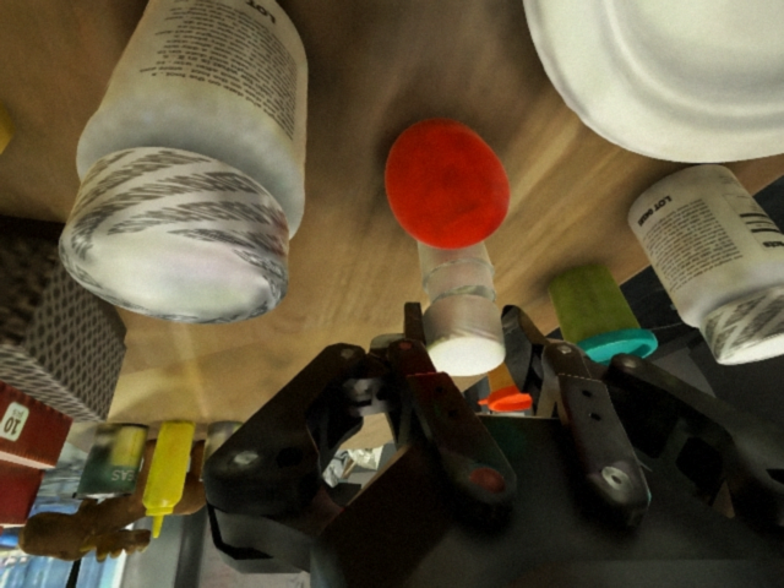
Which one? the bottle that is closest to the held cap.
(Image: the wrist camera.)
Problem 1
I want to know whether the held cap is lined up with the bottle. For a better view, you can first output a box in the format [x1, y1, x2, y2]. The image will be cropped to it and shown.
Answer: [410, 240, 540, 370]
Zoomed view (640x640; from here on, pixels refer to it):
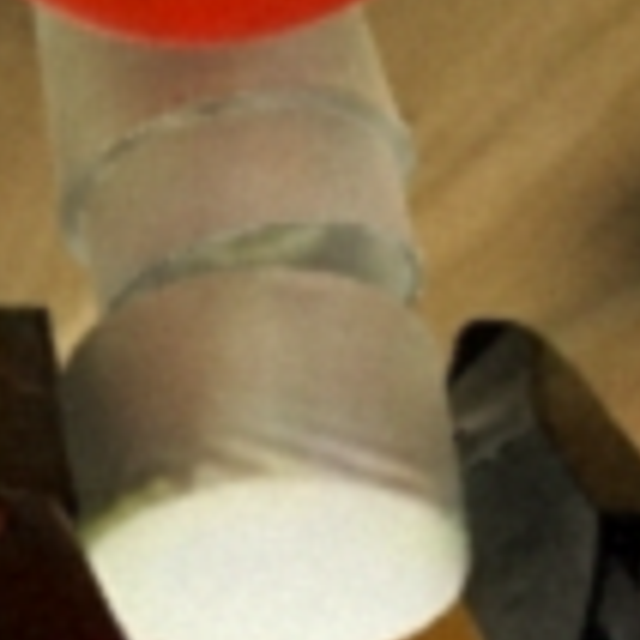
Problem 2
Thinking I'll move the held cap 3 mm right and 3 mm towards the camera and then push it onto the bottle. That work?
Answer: No. That move goes the wrong way. Swing the held cap's tail end 4.5° right and 8.6° away from the camera, pivoting on its leading end. Shift the held cap 3 mm right and 3 mm away from the camera. Then guide it straight on.
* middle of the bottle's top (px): x=261, y=311
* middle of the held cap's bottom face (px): x=247, y=384
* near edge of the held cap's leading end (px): x=223, y=269
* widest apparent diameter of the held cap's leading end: 382 px
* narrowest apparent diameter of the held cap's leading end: 216 px
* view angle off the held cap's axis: 55.6°
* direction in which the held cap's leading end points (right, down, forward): [0.02, -0.78, 0.62]
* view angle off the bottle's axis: 62.0°
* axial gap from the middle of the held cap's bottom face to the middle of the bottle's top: 8 mm
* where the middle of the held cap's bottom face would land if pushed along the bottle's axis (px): x=229, y=301
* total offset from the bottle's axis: 4 mm
